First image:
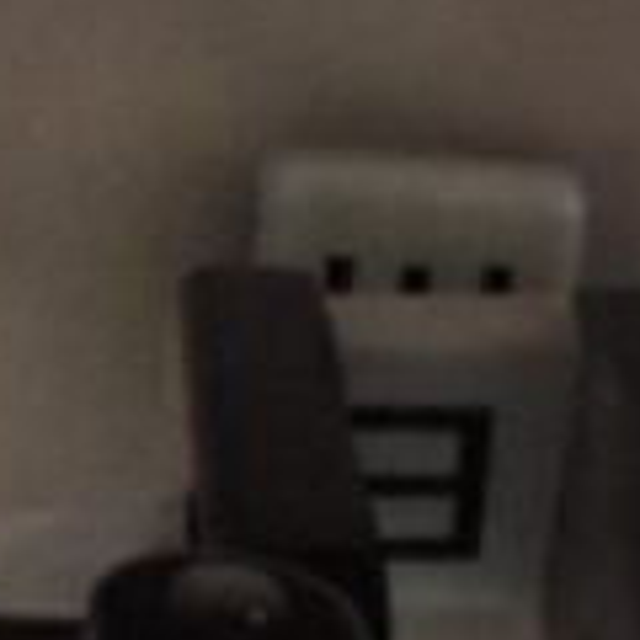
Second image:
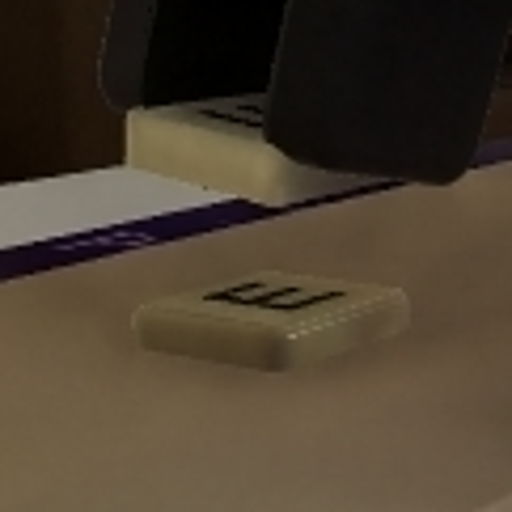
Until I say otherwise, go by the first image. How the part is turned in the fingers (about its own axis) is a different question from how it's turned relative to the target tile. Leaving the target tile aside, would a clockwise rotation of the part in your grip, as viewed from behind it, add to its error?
No
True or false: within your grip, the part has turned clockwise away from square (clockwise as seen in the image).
False
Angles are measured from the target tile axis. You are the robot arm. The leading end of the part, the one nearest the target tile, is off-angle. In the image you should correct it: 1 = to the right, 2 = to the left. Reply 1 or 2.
1
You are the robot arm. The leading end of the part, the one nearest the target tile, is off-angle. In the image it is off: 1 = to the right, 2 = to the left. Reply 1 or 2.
2
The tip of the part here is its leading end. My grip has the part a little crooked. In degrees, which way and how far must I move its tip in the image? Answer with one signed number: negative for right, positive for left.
-8°
